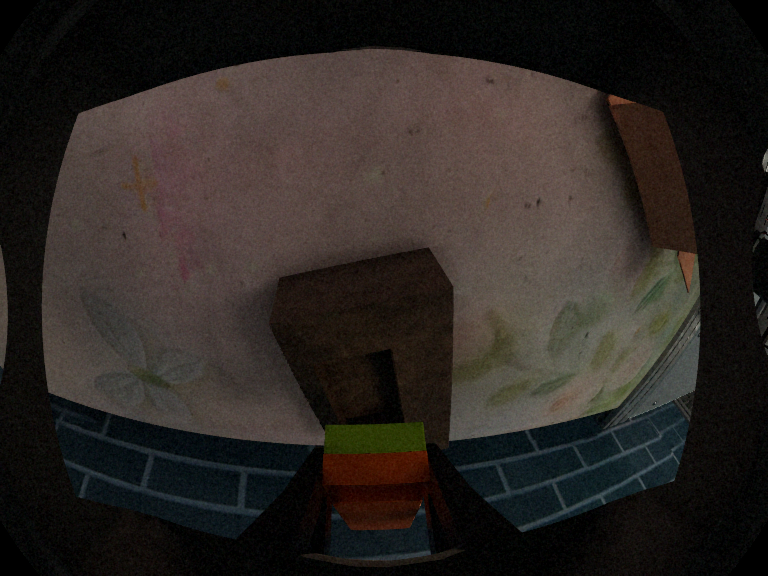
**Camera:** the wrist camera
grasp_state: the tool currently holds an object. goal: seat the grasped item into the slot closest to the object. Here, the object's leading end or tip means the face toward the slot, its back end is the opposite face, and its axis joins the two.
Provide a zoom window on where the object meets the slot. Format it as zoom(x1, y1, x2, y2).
zoom(230, 280, 520, 570)
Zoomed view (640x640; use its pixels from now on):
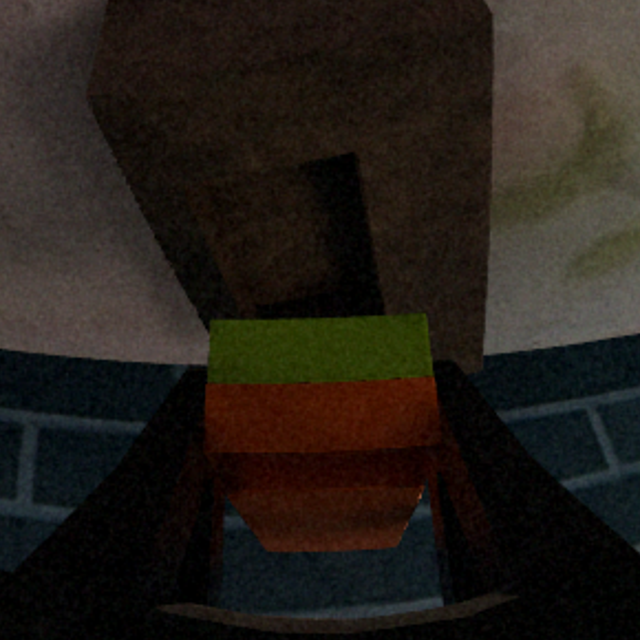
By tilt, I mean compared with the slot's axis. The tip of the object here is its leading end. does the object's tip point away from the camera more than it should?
no
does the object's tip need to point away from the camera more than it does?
yes
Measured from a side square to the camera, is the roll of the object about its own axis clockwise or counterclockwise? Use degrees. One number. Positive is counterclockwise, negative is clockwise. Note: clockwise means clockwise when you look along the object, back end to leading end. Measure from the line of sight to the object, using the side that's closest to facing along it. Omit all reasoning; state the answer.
1
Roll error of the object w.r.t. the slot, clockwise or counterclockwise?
Clockwise
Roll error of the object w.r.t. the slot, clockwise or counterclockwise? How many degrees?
7° clockwise
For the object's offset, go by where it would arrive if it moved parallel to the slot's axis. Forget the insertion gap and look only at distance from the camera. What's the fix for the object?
Move it away from the camera.
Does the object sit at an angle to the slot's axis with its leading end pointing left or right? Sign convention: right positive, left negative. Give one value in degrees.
7
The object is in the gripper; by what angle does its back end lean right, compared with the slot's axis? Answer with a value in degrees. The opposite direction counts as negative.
-7
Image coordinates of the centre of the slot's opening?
[300, 271]
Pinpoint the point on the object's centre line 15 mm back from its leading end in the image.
[326, 474]
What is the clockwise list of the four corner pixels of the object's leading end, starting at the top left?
[209, 318], [426, 311], [398, 441], [256, 446]
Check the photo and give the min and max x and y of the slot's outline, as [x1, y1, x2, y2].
[181, 151, 388, 354]
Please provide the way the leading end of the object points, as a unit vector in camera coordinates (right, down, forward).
[-0.04, -0.60, 0.80]
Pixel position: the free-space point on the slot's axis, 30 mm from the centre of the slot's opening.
[321, 401]
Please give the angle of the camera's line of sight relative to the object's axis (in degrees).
69
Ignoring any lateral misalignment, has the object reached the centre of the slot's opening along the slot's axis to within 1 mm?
No
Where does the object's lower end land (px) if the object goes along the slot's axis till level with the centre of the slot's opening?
[303, 267]
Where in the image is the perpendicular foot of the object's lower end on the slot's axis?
[320, 400]
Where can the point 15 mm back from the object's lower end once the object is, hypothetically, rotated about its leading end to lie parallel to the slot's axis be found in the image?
[336, 471]
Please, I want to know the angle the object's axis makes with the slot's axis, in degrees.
7
